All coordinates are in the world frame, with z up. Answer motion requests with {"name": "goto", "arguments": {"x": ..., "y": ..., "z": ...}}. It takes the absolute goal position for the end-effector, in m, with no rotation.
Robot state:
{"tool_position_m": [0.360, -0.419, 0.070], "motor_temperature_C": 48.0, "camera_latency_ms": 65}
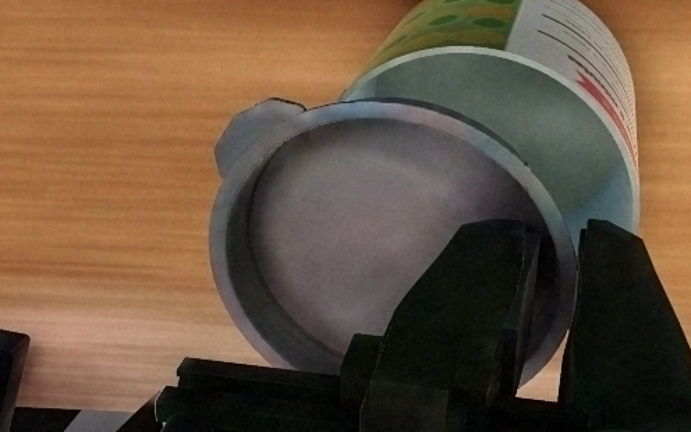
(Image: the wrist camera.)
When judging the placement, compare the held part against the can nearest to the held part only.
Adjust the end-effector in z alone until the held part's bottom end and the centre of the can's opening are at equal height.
{"name": "goto", "arguments": {"x": 0.360, "y": -0.419, "z": 0.068}}
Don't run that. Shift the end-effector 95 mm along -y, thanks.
{"name": "goto", "arguments": {"x": 0.360, "y": -0.514, "z": 0.070}}
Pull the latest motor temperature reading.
48.0 C
